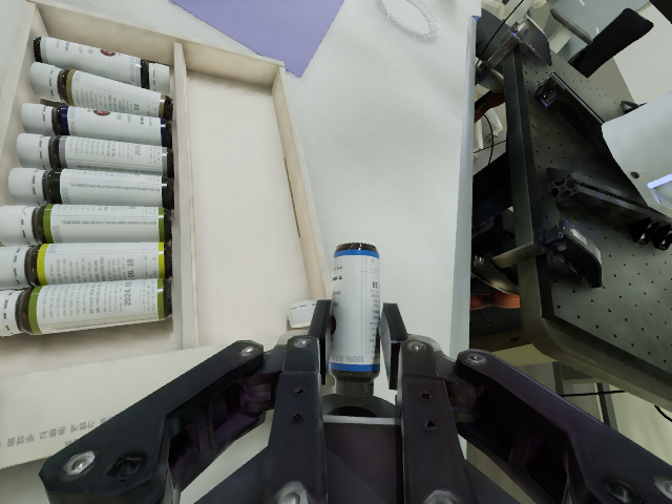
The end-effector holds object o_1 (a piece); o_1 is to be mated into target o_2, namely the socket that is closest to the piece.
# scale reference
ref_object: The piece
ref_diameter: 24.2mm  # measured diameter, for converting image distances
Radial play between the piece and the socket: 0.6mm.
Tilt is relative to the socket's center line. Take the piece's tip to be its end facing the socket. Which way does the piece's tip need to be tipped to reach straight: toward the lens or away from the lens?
Away from the lens, by 18.7°.
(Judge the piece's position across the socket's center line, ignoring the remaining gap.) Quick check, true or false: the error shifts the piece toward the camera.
False
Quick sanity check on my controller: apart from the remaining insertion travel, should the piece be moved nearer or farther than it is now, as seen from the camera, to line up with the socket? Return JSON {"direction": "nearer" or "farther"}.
{"direction": "nearer"}
